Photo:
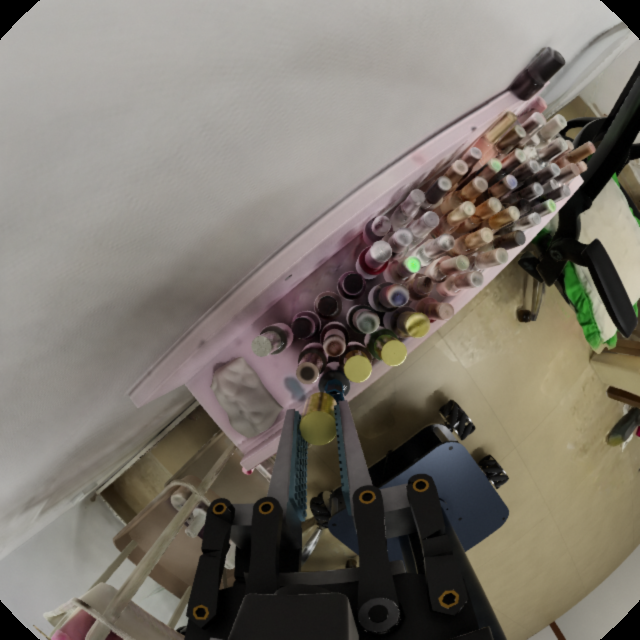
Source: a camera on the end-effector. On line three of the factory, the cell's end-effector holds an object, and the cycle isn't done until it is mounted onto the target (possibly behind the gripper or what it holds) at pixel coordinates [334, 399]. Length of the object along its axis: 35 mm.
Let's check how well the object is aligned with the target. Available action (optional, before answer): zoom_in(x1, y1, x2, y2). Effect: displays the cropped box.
zoom_in(280, 350, 380, 450)
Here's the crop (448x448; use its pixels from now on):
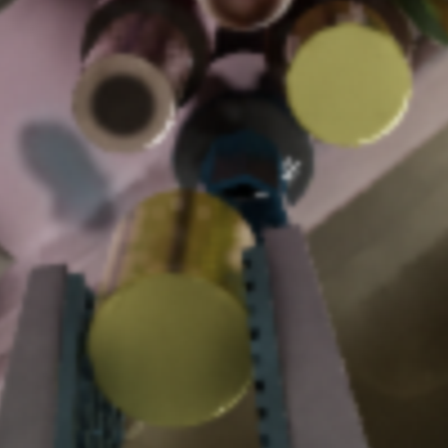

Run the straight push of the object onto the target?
No. Shift the object 9 mm right and 5 mm away from the camera. Then slide it straight on.

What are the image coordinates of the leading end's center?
(183, 257)

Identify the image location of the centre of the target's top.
(242, 220)

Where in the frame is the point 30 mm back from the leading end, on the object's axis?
(174, 337)

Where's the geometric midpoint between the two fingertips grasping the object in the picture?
(182, 332)

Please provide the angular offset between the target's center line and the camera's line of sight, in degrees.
18.1 degrees

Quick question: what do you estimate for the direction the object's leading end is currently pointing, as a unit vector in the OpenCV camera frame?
[0.04, -0.03, 1.00]

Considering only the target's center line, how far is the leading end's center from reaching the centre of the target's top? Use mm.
36 mm

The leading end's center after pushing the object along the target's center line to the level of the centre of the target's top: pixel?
(193, 187)
